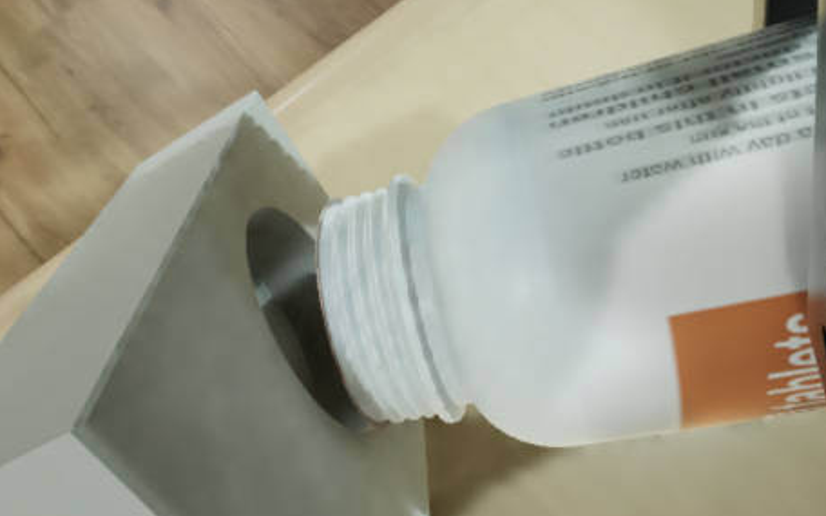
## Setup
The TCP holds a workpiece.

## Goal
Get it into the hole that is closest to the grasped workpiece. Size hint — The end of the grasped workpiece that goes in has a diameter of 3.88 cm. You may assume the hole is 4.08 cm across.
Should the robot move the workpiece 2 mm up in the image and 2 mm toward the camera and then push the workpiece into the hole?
No. That move goes the wrong way. Tilt the workpiece's tail end 14° up in the image, pivoting on its leading end. Shift the workpiece 2 mm up in the image and 2 mm away from the camera. Then guide it straight in.
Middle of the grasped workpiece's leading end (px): x=358, y=312
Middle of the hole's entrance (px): x=320, y=315
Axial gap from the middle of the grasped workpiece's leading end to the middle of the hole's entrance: 7 mm
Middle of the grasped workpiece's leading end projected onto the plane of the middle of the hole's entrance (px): x=321, y=330
